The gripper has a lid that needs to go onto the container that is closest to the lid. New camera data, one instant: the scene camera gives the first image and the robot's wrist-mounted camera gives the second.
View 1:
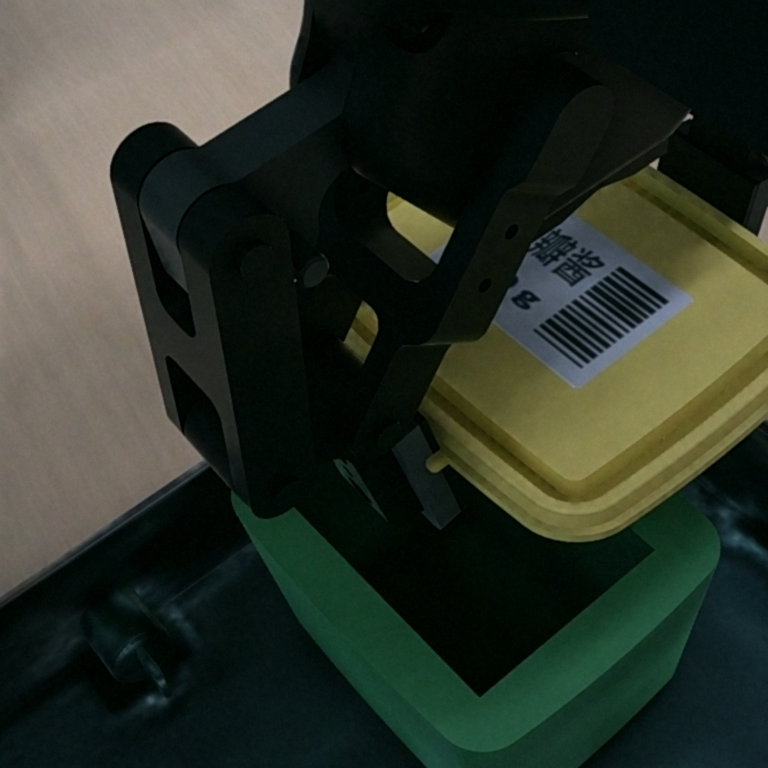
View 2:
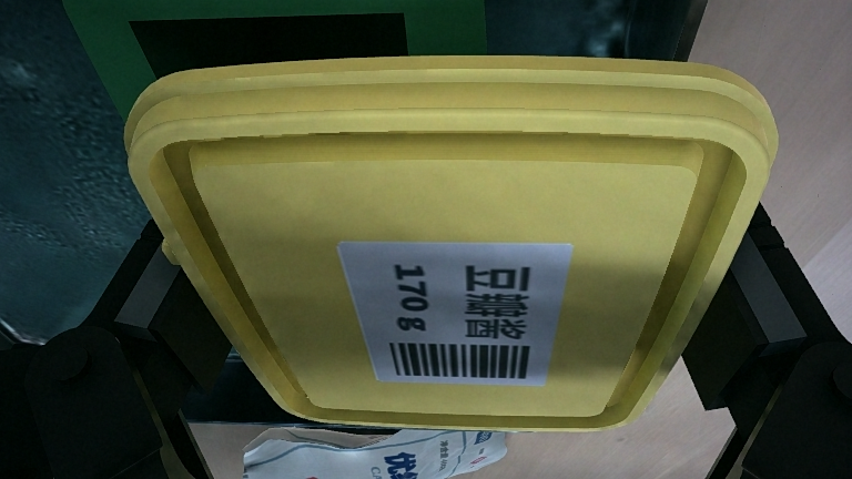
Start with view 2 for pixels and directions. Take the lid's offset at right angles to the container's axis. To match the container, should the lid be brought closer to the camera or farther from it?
Farther

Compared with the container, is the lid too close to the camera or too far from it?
Too close

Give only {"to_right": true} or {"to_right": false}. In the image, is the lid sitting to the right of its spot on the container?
{"to_right": true}
